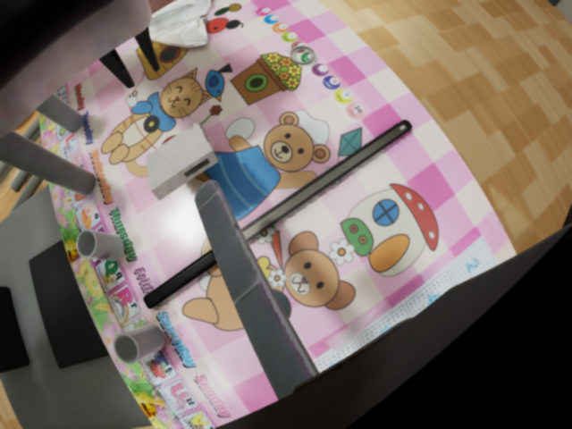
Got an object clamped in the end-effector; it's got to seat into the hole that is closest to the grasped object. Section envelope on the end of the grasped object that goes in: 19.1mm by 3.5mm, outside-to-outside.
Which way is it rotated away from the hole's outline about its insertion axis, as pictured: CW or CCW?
CCW

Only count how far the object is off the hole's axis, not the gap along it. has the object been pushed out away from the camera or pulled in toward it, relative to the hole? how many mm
pushed out away from the camera, 2.6 mm
